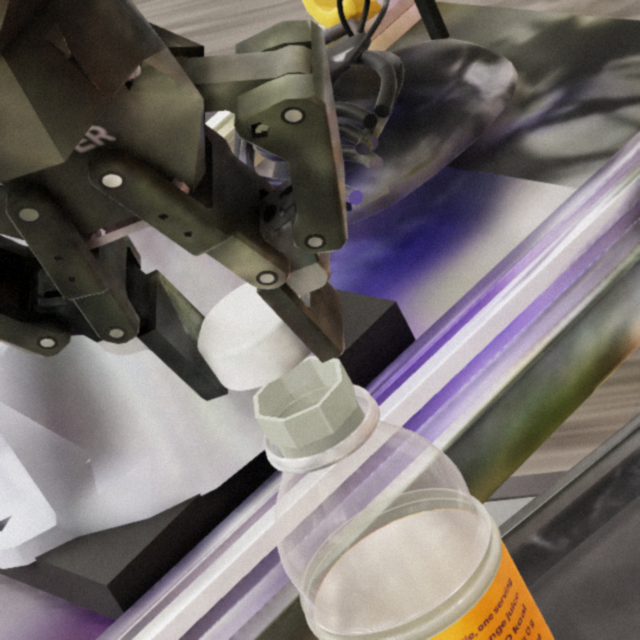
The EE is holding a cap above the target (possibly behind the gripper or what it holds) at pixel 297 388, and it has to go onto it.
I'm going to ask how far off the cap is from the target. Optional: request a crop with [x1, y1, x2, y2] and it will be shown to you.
[170, 230, 410, 470]
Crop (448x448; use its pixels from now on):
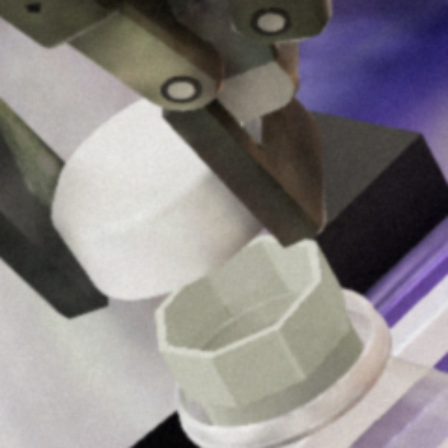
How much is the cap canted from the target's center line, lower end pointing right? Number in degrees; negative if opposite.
5
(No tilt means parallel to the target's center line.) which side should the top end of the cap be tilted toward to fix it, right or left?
right
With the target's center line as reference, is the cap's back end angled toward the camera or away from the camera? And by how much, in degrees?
Away, 2 degrees
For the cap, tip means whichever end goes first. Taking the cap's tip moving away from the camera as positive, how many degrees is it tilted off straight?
-2°
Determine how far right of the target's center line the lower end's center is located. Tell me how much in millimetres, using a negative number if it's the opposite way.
-0.6
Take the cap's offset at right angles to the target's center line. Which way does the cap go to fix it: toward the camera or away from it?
Away from the camera, 1.4 mm.
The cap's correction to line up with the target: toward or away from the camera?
Away
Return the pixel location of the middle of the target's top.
(237, 295)
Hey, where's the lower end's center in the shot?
(191, 220)
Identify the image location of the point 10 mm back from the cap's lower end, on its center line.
(157, 171)
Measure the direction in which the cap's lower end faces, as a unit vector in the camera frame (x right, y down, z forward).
[0.49, 0.74, 0.46]
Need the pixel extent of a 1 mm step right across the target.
6.6
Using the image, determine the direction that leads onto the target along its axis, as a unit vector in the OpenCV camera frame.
[0.41, 0.77, 0.49]
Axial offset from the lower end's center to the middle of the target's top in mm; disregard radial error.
16.1 mm
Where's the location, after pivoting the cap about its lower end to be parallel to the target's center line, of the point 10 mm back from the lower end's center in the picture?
(162, 169)
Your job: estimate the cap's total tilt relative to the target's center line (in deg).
5 degrees
